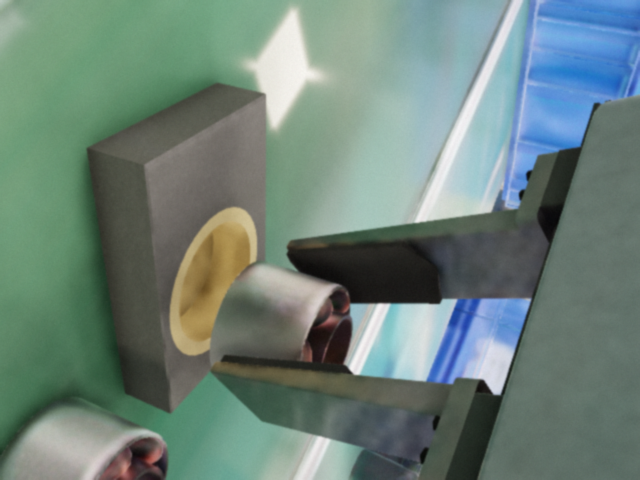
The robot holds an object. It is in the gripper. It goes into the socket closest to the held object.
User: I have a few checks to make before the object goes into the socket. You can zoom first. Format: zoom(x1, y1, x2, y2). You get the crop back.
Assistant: zoom(70, 160, 380, 470)
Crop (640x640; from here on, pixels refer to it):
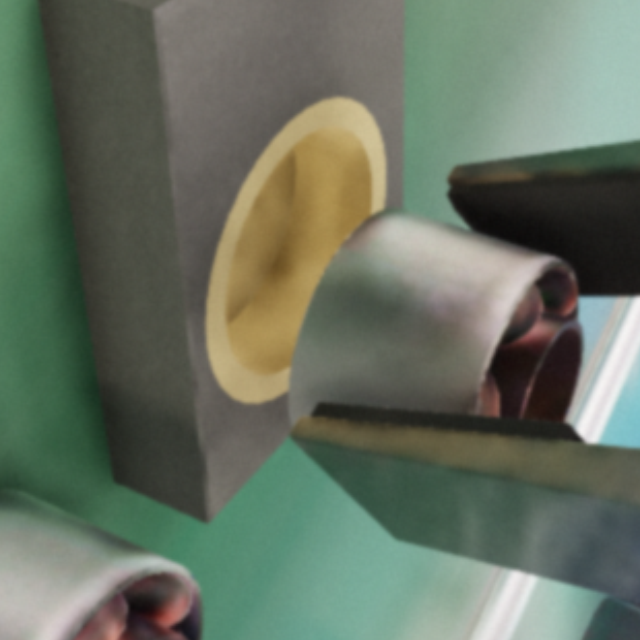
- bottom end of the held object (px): [359, 329]
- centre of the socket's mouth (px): [304, 251]
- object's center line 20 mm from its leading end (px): [460, 366]
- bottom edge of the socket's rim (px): [257, 375]
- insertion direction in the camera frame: [-0.90, -0.28, 0.35]
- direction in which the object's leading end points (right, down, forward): [-0.90, -0.26, 0.35]
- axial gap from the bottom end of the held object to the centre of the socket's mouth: 14.4 mm
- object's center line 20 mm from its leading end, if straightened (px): [460, 367]
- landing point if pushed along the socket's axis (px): [290, 304]
